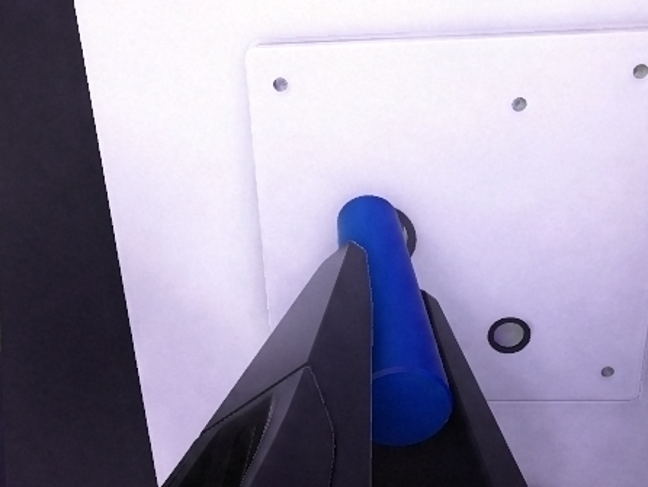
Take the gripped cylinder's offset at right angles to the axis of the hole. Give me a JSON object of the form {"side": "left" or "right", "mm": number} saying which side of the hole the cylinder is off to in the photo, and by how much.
{"side": "left", "mm": 2.0}
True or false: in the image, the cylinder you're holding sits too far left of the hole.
True
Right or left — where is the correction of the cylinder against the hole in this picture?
Right
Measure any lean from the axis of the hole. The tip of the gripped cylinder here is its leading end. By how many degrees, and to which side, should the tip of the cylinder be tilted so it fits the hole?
3° to the right
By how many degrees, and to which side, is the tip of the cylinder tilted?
3° to the left
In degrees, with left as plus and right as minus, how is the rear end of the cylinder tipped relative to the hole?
-3°
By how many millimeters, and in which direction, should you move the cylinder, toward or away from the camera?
9.0 mm away from the camera
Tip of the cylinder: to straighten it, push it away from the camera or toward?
Away
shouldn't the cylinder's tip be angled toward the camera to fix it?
no
